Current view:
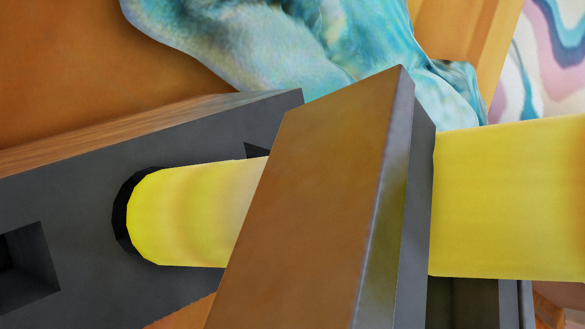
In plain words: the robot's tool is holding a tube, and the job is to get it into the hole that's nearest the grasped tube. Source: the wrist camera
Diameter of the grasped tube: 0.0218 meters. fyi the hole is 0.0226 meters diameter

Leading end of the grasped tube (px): (167, 217)
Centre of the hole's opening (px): (157, 214)
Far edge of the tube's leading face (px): (205, 225)
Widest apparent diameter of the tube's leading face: 96 px
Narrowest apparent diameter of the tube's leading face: 80 px
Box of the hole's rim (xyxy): [111, 166, 198, 262]
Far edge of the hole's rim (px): (197, 222)
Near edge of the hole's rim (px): (112, 205)
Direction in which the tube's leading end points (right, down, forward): [-0.71, 0.08, 0.70]
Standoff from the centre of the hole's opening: 4.4 mm
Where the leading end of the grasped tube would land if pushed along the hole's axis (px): (157, 215)
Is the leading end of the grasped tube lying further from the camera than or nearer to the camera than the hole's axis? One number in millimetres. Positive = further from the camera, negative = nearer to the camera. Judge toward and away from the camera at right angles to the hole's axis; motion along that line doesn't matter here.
0.3
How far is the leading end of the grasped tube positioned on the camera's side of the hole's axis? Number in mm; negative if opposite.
-0.3
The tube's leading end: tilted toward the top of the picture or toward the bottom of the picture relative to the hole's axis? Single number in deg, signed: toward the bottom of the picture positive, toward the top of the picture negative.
8
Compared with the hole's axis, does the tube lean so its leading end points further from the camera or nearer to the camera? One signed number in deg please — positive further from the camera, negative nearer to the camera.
-4
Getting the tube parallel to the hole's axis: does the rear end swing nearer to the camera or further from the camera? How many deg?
Nearer, 4 degrees
